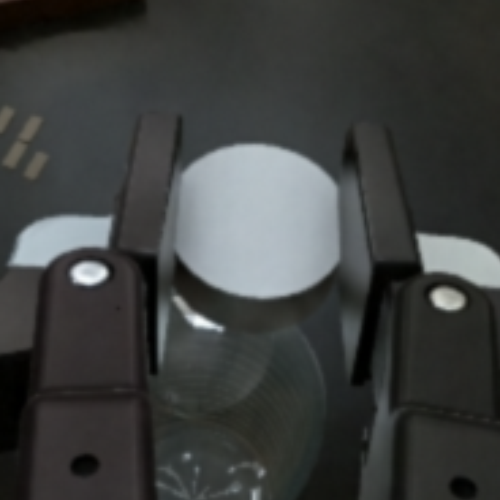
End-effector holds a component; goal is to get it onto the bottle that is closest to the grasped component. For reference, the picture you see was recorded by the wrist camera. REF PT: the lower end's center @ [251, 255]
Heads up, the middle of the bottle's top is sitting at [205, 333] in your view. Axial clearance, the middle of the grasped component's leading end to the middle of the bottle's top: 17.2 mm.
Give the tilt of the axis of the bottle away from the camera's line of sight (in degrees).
20°

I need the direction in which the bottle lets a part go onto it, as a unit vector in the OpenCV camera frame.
[-0.08, 0.43, 0.90]

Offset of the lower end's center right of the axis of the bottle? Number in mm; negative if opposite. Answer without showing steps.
7

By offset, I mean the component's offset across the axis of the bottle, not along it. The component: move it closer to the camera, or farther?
Closer

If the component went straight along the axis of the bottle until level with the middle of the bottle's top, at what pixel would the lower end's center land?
[245, 294]

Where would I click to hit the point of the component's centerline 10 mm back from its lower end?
[257, 223]
